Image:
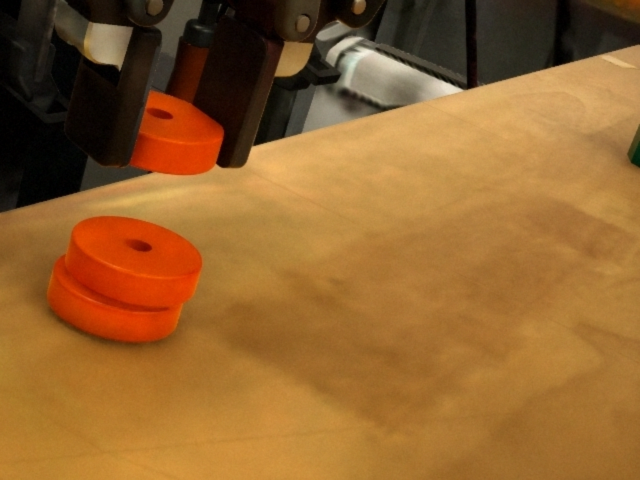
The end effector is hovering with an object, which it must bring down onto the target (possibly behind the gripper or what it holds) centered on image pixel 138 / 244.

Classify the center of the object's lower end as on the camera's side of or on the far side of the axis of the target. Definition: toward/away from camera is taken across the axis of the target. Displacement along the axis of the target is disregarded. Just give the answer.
Far side
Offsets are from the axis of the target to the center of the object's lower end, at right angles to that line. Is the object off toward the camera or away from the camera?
away from the camera
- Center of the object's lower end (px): (148, 147)
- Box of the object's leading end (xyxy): [80, 119, 214, 177]
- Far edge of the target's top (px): (145, 219)
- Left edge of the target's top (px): (72, 227)
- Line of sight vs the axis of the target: 66.5 deg
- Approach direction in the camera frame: [-0.29, 0.89, 0.36]
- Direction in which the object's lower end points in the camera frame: [-0.30, 0.88, 0.37]
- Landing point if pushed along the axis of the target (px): (124, 238)
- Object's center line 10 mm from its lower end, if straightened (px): (157, 113)
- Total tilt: 0.7 deg
